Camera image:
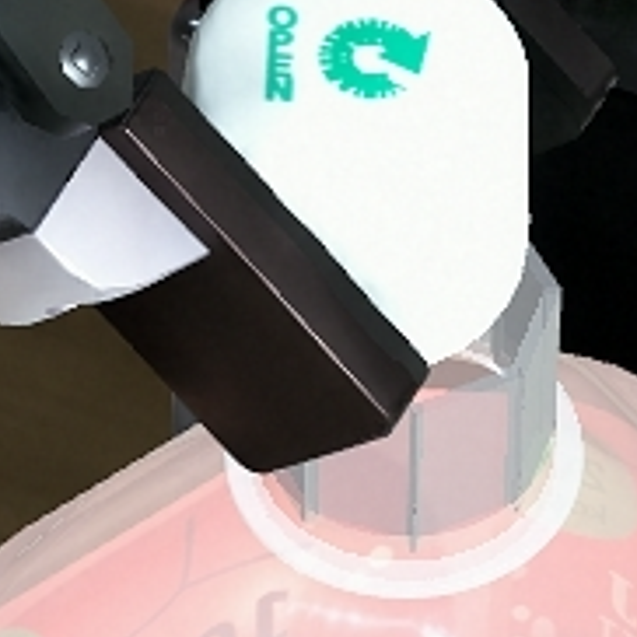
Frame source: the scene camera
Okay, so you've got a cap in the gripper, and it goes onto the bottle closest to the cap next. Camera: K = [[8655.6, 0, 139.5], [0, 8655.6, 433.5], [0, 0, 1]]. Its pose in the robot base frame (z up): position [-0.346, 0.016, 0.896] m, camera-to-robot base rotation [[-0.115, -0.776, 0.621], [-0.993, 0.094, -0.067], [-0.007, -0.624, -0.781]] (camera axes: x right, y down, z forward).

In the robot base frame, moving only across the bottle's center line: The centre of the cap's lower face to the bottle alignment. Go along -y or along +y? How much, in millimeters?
-y, 5.5 mm
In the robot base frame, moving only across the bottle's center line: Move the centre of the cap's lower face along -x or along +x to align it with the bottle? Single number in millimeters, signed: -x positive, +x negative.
3.0
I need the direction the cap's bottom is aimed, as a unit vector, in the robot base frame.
[0.04, 0.04, -1.00]
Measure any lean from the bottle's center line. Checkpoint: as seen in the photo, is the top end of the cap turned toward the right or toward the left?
right
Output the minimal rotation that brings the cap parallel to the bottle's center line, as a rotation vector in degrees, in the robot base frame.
[-2, 2, 0]
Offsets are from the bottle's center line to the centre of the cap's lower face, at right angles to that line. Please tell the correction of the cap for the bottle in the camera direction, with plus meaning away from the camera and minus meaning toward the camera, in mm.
-2.2 mm
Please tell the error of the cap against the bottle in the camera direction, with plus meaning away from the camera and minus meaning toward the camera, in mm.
+2.2 mm
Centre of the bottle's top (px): [407, 296]
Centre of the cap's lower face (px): [342, 235]
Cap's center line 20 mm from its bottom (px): [356, 92]
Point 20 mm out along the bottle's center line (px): [411, 149]
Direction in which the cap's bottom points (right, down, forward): [-0.04, 0.60, 0.80]
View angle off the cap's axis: 38°
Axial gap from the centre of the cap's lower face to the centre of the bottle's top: 5.7 mm
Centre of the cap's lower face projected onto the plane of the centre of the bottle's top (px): [342, 275]
